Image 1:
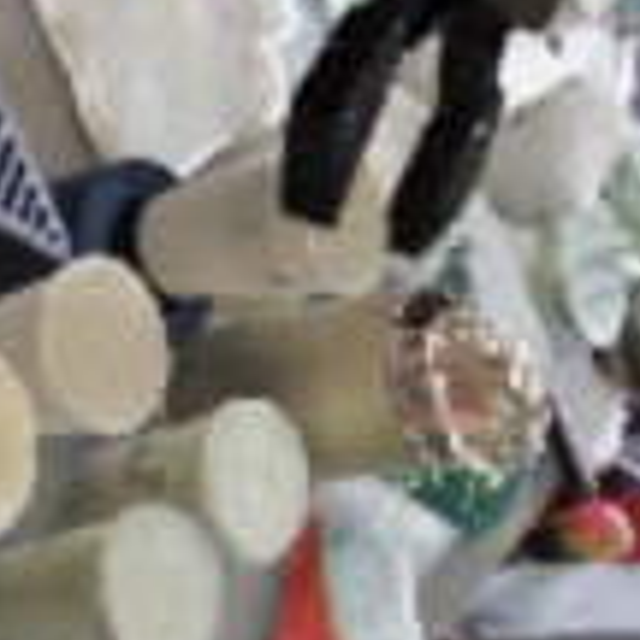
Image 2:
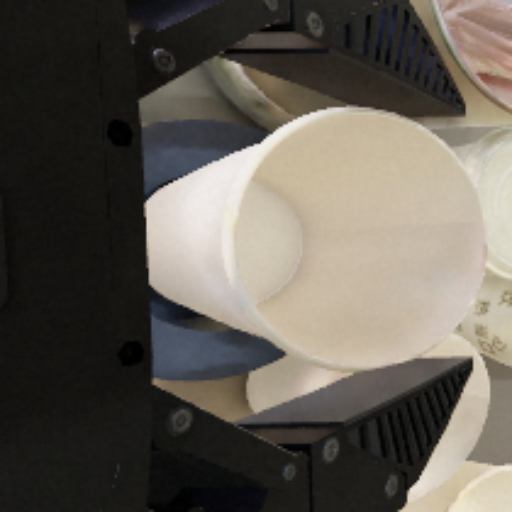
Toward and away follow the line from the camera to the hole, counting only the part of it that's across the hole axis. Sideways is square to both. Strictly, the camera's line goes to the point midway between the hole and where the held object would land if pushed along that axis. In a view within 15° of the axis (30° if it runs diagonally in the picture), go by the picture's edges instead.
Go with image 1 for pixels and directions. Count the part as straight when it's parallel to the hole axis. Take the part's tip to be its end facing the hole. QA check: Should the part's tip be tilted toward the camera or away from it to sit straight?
The tip should be tilted 4° away from the camera.
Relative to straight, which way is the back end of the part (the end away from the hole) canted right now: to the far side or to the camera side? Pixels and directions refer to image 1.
Far side
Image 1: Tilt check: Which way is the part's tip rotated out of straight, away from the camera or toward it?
The tip is rotated 4° toward the camera.
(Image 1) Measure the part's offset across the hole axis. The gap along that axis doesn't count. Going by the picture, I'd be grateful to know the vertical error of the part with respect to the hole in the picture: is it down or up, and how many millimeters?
Up, 3 mm
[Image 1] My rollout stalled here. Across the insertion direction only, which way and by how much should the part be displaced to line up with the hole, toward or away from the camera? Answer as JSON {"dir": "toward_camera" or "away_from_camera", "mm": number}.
{"dir": "toward_camera", "mm": 5}
